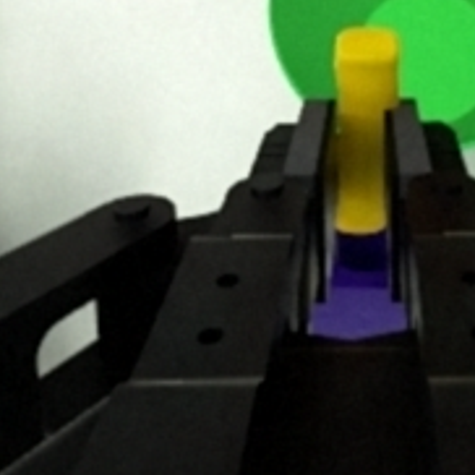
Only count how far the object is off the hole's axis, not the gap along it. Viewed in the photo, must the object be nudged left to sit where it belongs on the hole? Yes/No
No

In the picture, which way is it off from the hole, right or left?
left

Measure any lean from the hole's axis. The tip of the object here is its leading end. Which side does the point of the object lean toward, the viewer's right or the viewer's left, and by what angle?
The viewer's right, 1.9°

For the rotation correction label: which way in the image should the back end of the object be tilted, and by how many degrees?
Right, 1.9°

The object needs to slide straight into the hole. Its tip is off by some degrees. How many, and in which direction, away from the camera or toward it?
6.0 degrees, toward the camera.

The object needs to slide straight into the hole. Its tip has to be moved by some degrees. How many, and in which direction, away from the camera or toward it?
6.0 degrees, away from the camera.

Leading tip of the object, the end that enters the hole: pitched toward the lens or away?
Toward the lens
